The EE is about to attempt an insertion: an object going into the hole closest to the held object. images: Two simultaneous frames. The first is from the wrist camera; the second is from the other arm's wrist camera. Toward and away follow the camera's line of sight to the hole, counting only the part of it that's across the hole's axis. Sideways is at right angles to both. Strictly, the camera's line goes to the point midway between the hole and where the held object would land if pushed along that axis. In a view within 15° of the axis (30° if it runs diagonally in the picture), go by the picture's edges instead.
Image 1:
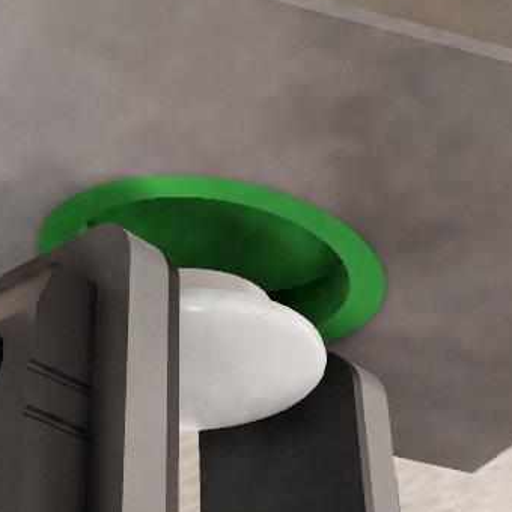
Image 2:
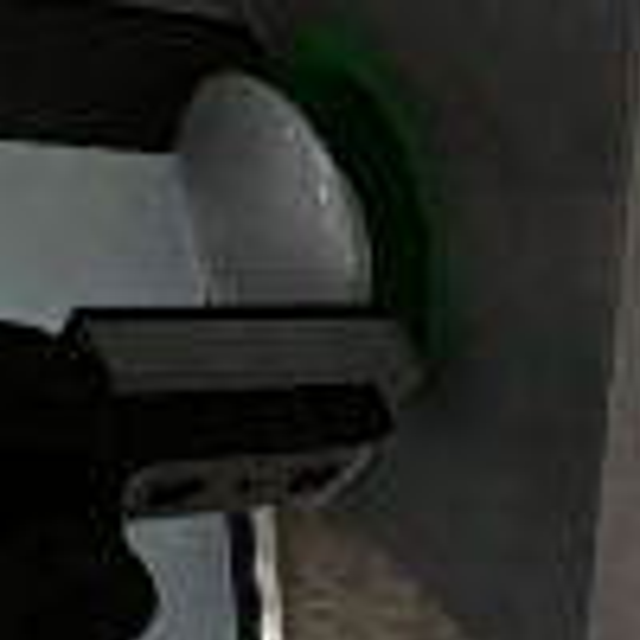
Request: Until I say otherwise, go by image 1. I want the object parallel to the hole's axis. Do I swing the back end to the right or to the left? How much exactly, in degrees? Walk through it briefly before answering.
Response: Leading end at (184, 314)
10 mm back along its center line: (186, 398)
If it were straight, that would be at (171, 399)
The difference has a component of 15.0 px to the right
At about 9.58 px/mm, that's 15.0 / 9.58 = 1.6 mm
Its back end leans asin(1.6 / 10) = 9° that way, so its leading end points to the left
=> 9° left
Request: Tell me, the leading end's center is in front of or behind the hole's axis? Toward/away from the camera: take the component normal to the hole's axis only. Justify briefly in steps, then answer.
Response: Image 1: leading end at (184, 314), hole at (208, 275)
Image 2: leading end at (316, 234), hole at (360, 225)
Let g be the gap along the axis, d the offset away from image 1's camera, and s the offset to the right in image 1
s ≈ -1.9 mm
In image 1 it looks 4.6 mm out along the axis: 0.87 g + 0.49 d = 4.6
In image 2 it looks 1.1 mm across the axis (down is positive): 0.96 d + 0.26 s = 1.1
Solving: g = 4.4 mm, d = 1.7 mm
=> behind
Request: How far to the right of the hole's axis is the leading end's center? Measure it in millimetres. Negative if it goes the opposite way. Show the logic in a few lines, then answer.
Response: Leading end at (184, 314), hole at (208, 275)
Gap along the axis ≈ 4.4 mm
Pushed straight in, it lands at (190, 279)
Its miss has a component of 17.2 px to the left
Scale that way ≈ 9.08 px/mm
Offset = 17.2 / 9.08 = 1.9 mm
=> -1.9
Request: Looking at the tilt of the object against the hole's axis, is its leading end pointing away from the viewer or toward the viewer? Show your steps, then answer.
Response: If it were straight, the object would be seen about 63° from end-on
It's seen about 61° from end-on
Its back end leans 63 - 61 = 2° toward the viewer, so its leading end points away from the viewer
=> away
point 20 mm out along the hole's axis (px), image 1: (182, 446)
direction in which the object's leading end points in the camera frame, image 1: [-0.01, -0.84, 0.55]
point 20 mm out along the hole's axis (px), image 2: (181, 216)
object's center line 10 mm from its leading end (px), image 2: (235, 229)
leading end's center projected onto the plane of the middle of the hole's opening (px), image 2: (353, 235)
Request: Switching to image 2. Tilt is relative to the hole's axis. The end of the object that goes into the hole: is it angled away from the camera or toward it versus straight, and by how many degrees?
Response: Away from the camera, 9°
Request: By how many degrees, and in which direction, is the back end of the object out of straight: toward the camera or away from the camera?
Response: 9°, toward the camera
